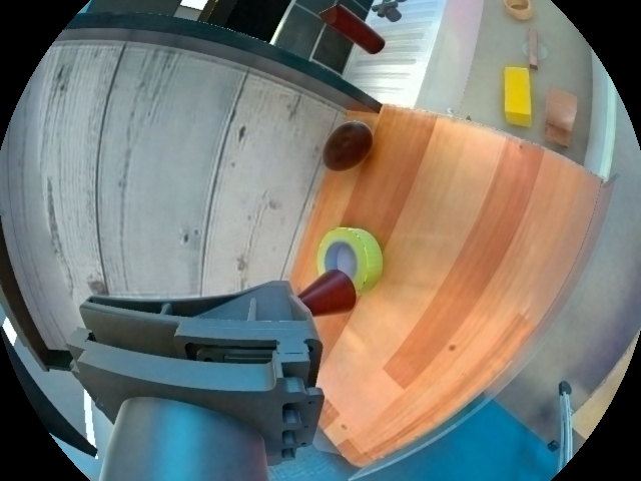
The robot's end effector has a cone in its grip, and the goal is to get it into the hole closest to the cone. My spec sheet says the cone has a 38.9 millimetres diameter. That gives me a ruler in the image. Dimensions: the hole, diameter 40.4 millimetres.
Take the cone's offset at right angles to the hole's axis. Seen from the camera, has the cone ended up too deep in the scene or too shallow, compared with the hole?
Too shallow
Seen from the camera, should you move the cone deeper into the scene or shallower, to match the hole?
Deeper
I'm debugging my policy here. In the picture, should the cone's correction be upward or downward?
Upward
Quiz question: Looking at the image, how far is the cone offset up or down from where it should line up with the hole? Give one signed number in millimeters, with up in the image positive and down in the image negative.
-24.2 mm
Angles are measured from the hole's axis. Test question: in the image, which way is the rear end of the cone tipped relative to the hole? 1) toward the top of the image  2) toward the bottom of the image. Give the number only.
2
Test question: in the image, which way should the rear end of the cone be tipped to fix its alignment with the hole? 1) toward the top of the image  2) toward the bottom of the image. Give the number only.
1
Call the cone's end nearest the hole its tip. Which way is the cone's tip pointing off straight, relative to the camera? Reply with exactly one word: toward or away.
away
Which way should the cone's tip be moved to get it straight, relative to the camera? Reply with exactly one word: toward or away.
toward
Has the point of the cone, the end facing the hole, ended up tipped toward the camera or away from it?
Away from it
